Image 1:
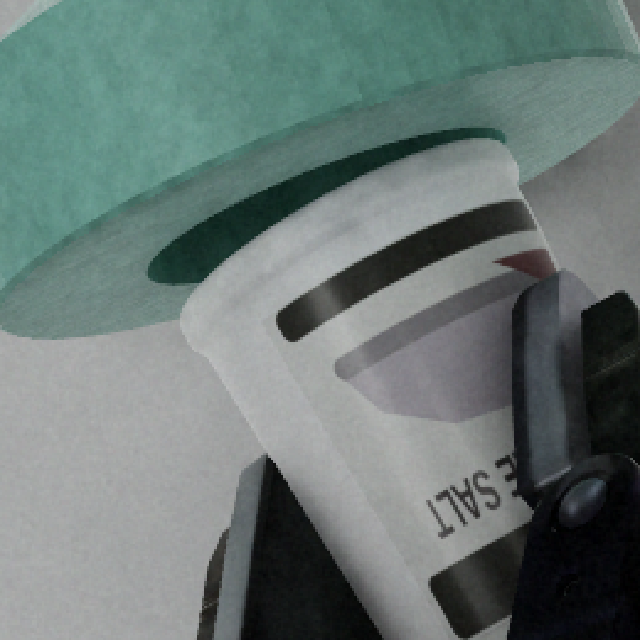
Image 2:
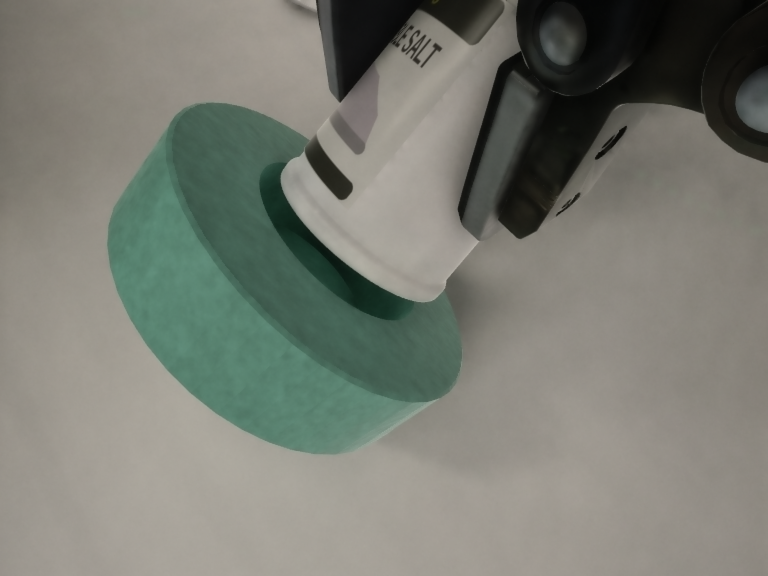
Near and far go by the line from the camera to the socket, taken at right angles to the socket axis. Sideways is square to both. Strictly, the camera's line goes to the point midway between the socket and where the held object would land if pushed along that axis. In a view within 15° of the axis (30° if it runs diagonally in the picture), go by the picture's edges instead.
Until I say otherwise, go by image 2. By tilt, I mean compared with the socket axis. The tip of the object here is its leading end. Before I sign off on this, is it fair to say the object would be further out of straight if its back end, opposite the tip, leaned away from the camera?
Yes
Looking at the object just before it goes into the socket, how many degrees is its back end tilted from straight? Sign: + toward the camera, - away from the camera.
-5°
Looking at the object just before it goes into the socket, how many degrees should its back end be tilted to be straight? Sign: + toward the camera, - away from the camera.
+5°
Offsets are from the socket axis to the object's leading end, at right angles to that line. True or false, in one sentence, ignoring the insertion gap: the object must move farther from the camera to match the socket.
False, it must not move farther from the camera.
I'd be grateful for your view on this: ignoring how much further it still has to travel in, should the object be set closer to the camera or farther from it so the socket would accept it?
closer
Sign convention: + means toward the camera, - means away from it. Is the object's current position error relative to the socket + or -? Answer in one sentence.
The error is -.
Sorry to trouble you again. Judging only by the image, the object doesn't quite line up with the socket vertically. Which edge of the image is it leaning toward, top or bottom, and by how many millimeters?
Bottom, 2.1 mm
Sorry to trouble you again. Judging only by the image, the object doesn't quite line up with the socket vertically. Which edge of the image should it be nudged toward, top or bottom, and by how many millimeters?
Top, 2.1 mm
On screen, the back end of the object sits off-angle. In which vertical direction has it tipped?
Up
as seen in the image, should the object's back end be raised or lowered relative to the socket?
it should be lowered.
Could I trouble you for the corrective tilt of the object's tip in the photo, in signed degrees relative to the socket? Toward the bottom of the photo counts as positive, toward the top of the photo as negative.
-6°
